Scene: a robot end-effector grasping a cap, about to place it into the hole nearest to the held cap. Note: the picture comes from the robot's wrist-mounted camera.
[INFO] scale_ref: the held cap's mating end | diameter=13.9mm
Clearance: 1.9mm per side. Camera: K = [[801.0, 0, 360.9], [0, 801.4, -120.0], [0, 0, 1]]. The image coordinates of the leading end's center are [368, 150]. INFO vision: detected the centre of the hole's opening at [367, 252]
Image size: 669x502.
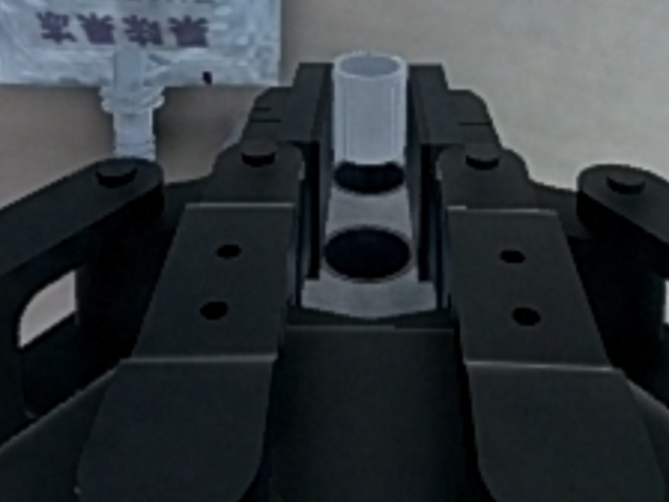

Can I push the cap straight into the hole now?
No. Shift the cap 3.7 mm farther from the camera. Then push it straight in.

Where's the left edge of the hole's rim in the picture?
[322, 251]

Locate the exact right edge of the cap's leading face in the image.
[404, 151]

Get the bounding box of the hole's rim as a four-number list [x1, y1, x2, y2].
[322, 227, 411, 279]

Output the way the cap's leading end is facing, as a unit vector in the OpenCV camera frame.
[-0.01, 0.99, 0.12]

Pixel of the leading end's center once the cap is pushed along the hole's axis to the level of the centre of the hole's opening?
[367, 263]

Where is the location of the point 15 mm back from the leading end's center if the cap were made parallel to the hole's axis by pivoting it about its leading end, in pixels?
[369, 75]
